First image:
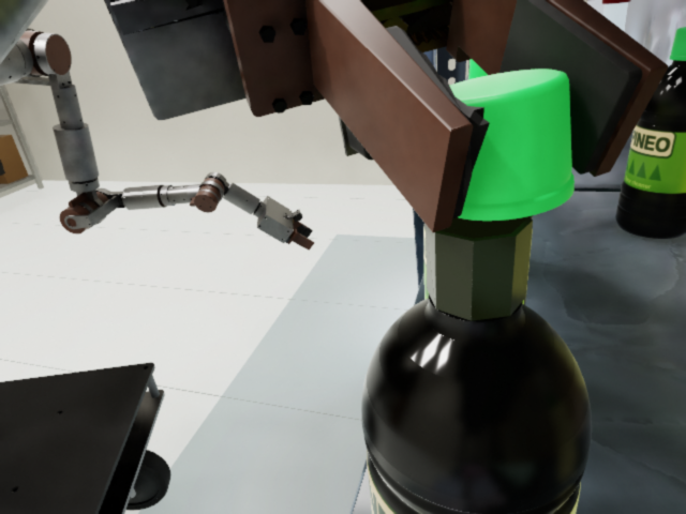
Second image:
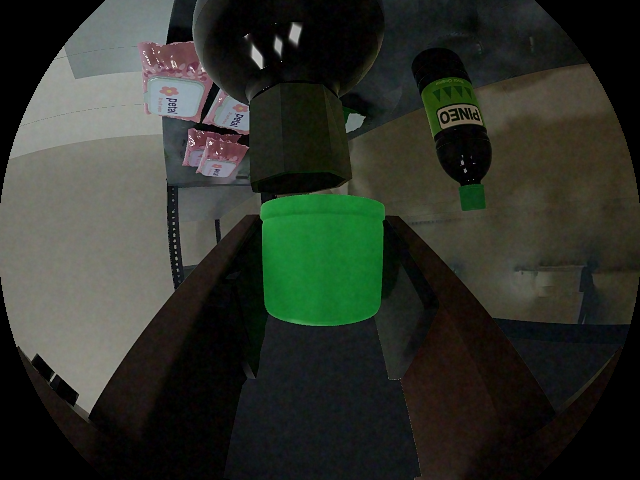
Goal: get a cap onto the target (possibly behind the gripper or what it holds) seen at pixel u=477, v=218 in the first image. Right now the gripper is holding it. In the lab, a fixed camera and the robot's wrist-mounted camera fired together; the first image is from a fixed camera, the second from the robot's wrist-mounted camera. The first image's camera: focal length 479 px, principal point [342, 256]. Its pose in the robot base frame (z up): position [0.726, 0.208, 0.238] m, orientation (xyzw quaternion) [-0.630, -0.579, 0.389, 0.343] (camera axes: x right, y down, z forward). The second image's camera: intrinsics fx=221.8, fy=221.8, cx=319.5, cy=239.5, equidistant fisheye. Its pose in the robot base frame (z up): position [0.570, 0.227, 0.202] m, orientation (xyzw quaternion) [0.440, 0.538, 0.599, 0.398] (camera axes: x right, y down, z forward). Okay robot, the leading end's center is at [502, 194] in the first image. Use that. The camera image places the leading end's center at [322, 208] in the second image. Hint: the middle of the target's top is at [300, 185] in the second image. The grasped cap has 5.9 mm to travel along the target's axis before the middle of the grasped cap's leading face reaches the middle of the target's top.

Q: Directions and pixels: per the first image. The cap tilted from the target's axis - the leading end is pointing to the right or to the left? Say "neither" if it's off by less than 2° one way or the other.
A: right
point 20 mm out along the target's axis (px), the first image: [481, 135]
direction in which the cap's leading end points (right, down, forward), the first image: [0.21, 0.88, 0.43]
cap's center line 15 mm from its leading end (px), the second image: [322, 268]
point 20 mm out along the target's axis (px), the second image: [308, 268]
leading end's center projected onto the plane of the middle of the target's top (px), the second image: [320, 185]
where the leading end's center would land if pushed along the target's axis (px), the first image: [500, 217]
